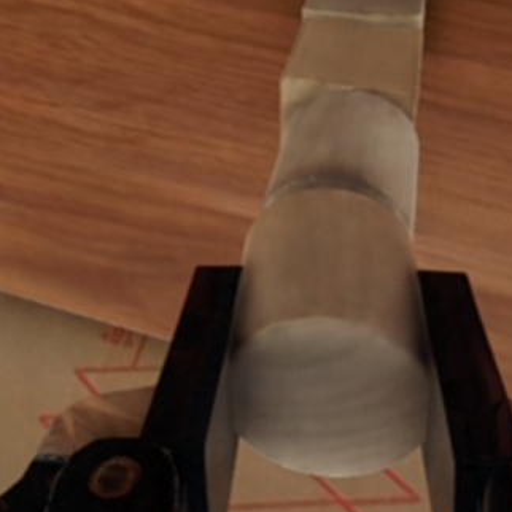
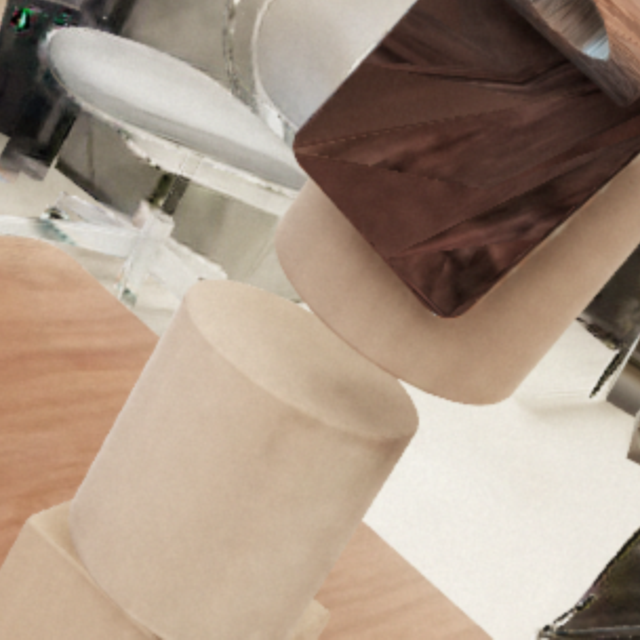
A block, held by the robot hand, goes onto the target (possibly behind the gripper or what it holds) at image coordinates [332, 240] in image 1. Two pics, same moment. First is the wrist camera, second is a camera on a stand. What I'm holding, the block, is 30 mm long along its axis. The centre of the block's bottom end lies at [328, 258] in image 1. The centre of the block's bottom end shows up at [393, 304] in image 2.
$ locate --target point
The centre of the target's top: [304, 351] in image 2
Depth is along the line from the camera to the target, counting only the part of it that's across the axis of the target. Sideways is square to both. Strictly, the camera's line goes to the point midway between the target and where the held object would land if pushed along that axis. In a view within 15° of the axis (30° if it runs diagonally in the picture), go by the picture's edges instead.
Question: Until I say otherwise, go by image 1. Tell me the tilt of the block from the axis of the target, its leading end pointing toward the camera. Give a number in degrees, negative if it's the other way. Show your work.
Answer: Leading end at [328, 258]
20 mm back along its center line: [328, 348]
If it were straight, that would be at [308, 357]
The difference has a component of 11.9 px toward the camera
At about 4.47 px/mm, that's 11.9 / 4.47 = 2.7 mm
Its tail end leans asin(2.7 / 20) = 8° that way, so its leading end points away from the camera
Final answer: -8
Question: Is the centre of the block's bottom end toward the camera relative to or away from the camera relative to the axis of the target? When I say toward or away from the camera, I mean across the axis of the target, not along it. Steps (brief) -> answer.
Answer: Image 1: leading end at [328, 258], target at [332, 240]
Image 2: leading end at [393, 304], target at [304, 351]
Let g be the gap along the axis, d the offset away from image 1's camera, and s the offset to the right in image 1
s ≈ -0.1 mm
In image 1 it looks 3.0 mm out along the axis: 0.7 g + 0.71 d = 3.0
In image 2 it looks 5.3 mm across the axis (right is positive): -0.93 d - 0.36 s = 5.3
Solving: g = 10.0 mm, d = -5.7 mm
Final answer: Toward
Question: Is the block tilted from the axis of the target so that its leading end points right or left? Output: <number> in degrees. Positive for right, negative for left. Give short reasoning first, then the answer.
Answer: Leading end at [328, 258]
20 mm back along its center line: [328, 348]
If it were straight, that would be at [308, 357]
The difference has a component of 17.2 px right
At about 7.04 px/mm, that's 17.2 / 7.04 = 2.4 mm
Its tail end leans asin(2.4 / 20) = 7° that way, so its leading end points left
Final answer: -7
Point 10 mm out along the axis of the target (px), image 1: [324, 281]
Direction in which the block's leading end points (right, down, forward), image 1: [0.10, -0.41, 0.91]
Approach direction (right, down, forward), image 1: [0.23, -0.51, 0.83]
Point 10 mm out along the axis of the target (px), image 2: [349, 274]
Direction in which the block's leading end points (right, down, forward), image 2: [-0.46, 0.79, 0.41]
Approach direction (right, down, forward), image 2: [-0.45, 0.86, 0.25]
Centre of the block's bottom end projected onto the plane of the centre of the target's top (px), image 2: [344, 383]
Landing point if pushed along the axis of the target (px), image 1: [336, 217]
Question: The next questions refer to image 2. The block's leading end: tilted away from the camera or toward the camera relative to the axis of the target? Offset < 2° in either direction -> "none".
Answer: Away
